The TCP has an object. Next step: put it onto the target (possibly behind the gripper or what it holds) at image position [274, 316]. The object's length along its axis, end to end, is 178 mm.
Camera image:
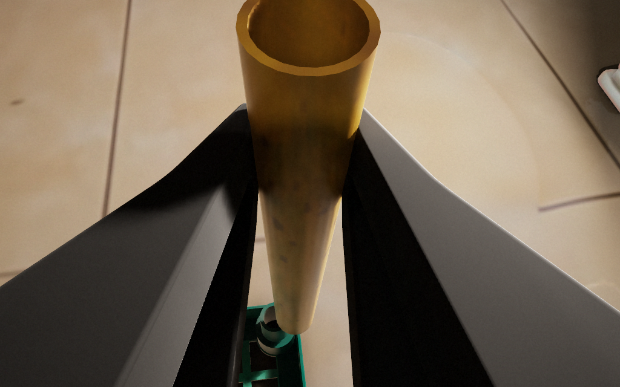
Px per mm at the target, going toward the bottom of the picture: 1.9
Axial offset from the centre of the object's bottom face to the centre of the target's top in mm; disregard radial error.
Hard to tell from nearly end-on: roughly 0 to 21 mm. A side view would settle it.
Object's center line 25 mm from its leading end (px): [295, 303]
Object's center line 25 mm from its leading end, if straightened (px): [295, 300]
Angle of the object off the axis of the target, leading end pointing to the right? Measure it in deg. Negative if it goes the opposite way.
0
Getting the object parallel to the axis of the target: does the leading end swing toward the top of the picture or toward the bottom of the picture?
Down
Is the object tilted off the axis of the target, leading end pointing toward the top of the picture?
Yes
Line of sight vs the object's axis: 12°
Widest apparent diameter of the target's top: 30 px
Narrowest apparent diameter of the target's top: 29 px
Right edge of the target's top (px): [289, 317]
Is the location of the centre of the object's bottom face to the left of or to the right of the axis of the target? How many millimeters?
11 mm right
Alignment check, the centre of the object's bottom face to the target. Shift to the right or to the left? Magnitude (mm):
11 mm left
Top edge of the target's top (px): [275, 302]
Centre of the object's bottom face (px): [294, 315]
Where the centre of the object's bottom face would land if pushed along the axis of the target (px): [294, 317]
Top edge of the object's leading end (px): [295, 296]
